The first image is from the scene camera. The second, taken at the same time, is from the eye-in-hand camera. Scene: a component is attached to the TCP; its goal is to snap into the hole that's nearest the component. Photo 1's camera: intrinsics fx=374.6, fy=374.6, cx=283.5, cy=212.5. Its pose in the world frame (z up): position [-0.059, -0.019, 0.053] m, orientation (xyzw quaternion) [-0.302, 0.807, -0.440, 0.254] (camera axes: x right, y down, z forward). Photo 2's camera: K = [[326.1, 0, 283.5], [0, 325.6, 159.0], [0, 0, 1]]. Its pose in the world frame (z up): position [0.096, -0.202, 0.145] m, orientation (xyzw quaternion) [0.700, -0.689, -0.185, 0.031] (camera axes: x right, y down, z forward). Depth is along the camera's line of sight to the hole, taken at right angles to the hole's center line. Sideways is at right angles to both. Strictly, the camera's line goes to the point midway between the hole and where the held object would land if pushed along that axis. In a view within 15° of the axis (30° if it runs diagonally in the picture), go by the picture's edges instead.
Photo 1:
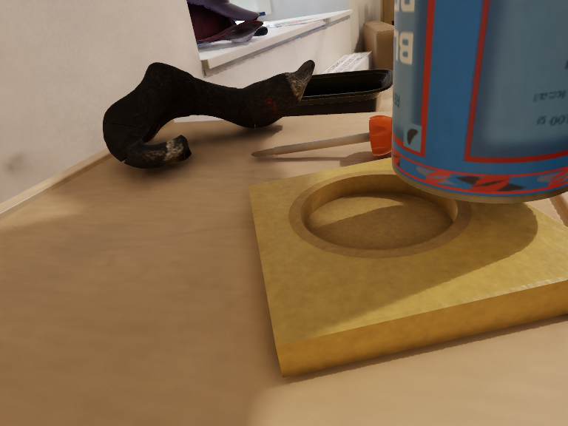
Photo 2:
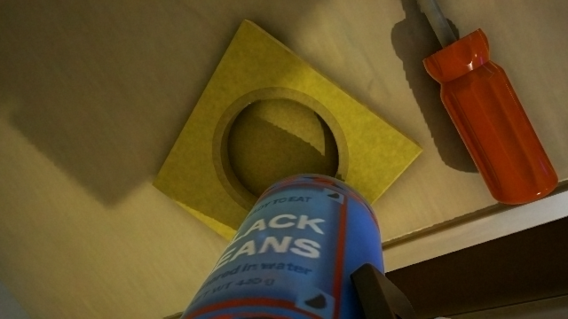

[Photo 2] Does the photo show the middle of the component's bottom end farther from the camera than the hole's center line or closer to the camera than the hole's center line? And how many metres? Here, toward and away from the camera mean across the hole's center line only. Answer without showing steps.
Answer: 0.0243 m farther
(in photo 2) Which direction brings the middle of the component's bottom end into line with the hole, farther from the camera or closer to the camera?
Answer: Closer
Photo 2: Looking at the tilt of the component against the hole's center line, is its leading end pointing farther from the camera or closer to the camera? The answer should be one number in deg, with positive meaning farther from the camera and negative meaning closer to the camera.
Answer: -1
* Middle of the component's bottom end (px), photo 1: (478, 162)
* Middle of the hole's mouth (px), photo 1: (374, 205)
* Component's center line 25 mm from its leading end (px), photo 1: (487, 105)
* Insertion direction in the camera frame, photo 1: [0.14, 0.86, 0.48]
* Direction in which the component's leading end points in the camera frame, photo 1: [0.13, 0.86, 0.50]
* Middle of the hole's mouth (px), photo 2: (277, 158)
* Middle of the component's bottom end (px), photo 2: (313, 232)
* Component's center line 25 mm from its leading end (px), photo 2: (306, 259)
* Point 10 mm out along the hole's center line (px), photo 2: (273, 163)
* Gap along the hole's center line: 0.0203 m
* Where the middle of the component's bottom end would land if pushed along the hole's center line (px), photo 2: (317, 216)
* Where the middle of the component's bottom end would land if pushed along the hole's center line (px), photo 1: (474, 203)
